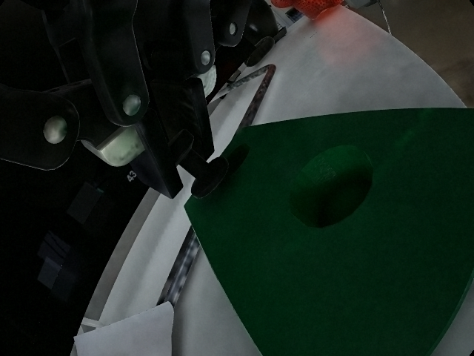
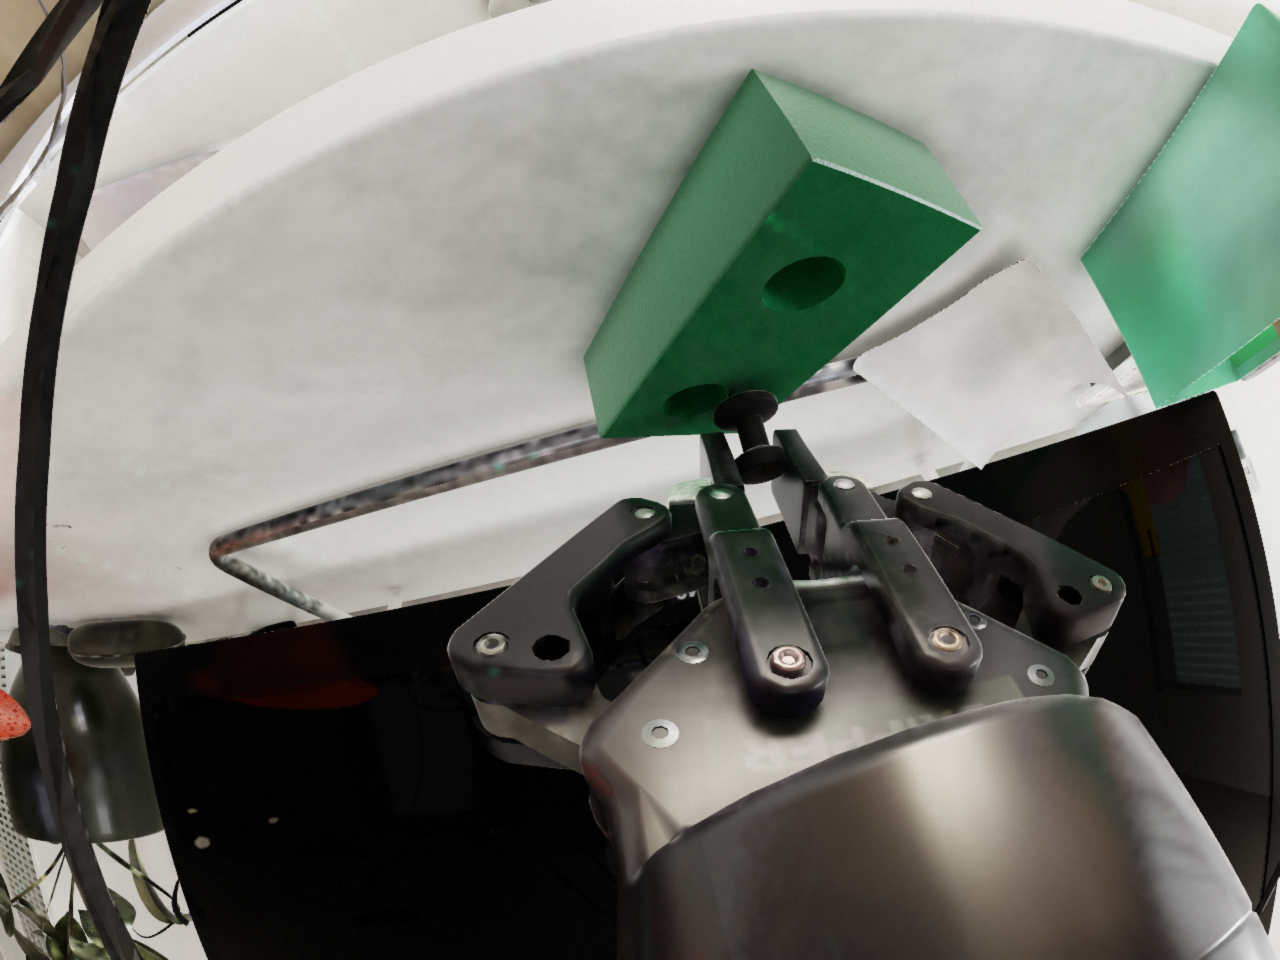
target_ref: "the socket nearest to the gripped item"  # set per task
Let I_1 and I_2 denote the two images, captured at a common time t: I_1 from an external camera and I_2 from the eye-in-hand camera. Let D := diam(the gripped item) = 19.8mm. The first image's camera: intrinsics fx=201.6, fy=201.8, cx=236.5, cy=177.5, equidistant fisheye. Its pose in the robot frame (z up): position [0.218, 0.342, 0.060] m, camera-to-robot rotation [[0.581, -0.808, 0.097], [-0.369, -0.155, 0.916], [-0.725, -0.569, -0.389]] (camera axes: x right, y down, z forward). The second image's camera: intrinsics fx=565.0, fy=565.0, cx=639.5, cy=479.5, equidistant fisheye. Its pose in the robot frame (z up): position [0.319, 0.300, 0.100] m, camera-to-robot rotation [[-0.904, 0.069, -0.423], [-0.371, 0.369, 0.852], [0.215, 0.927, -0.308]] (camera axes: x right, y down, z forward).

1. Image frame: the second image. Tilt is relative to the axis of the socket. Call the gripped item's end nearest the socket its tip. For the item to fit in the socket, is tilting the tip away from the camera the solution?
No
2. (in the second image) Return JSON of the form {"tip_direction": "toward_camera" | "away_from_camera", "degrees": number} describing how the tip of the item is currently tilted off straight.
{"tip_direction": "away_from_camera", "degrees": 4}
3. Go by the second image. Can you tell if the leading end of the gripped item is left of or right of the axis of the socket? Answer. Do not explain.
right
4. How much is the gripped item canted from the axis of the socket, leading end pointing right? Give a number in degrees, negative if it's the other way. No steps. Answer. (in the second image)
1
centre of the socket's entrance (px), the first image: (233, 160)
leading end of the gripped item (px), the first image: (211, 179)
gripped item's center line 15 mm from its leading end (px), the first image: (184, 155)
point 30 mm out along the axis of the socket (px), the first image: (180, 117)
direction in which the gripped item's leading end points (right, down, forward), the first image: [0.67, 0.61, 0.43]
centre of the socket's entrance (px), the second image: (695, 401)
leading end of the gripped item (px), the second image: (744, 406)
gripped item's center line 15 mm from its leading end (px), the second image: (757, 451)
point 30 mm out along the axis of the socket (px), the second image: (722, 496)
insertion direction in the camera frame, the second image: [-0.21, -0.93, 0.31]
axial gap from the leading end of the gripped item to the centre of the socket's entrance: 4.9 mm
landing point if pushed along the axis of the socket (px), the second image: (739, 392)
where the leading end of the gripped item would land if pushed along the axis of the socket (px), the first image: (220, 185)
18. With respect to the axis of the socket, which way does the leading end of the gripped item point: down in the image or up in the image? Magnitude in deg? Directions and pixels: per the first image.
4° down
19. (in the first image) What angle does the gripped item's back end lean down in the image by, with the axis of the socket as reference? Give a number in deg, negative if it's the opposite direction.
-4
